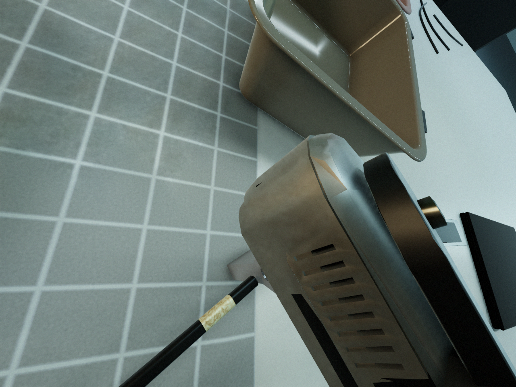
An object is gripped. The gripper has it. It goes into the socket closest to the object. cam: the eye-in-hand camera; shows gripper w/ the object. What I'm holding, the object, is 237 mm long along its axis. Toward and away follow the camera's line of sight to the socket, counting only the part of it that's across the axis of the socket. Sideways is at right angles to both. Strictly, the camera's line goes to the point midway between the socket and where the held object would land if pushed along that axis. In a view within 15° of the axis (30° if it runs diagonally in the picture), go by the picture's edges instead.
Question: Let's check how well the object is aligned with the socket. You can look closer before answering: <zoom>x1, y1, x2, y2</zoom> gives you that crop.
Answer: <zoom>200, 230, 300, 330</zoom>
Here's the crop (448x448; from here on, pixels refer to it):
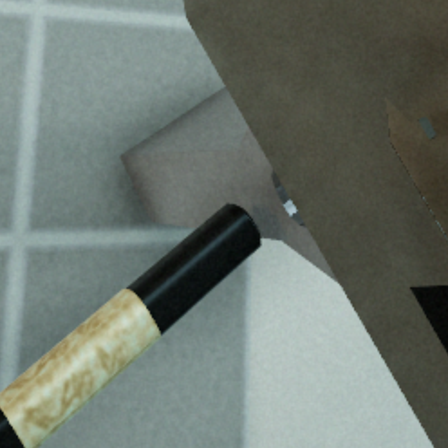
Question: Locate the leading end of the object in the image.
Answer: (246, 221)
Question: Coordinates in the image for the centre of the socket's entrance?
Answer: (297, 198)
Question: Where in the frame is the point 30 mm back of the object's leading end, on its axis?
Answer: (73, 372)
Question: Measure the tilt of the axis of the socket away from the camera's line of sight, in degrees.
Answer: 64°
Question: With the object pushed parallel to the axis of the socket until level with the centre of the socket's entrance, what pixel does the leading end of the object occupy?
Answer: (268, 204)
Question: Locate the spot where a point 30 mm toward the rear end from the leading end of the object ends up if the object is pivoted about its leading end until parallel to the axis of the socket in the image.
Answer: (70, 359)
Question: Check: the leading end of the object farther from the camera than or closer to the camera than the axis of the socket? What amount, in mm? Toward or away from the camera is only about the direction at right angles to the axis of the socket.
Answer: Farther, 9 mm
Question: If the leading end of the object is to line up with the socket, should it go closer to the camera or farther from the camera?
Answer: Closer
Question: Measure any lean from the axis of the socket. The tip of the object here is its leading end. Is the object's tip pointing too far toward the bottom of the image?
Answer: No
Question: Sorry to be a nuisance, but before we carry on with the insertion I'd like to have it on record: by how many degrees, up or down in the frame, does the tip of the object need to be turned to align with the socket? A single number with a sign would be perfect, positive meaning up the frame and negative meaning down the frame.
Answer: -3°
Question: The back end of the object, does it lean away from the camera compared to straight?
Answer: Yes
